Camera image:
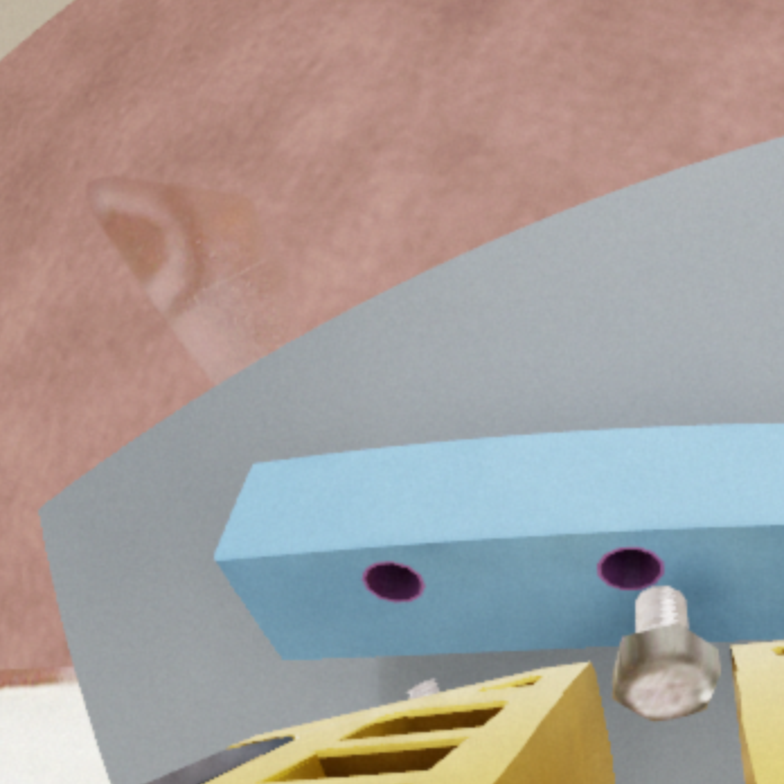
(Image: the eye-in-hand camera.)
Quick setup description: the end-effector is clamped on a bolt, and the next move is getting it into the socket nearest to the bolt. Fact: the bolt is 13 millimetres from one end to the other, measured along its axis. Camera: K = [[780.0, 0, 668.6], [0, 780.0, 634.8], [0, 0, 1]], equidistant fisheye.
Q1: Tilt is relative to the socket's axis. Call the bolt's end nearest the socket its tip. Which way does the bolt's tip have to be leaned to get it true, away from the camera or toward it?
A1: Toward

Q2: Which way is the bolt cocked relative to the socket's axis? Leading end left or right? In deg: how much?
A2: left, 0.6°

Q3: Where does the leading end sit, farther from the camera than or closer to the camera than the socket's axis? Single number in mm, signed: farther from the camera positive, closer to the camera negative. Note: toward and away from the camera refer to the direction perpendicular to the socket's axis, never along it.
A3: 3.5
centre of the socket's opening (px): (630, 569)
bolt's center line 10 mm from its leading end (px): (664, 669)
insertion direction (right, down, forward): [-0.04, -0.81, 0.58]
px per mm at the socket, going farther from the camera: 5.7
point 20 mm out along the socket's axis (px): (632, 725)
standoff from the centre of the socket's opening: 2.7 mm
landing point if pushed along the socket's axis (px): (660, 587)
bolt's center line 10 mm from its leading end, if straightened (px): (663, 680)
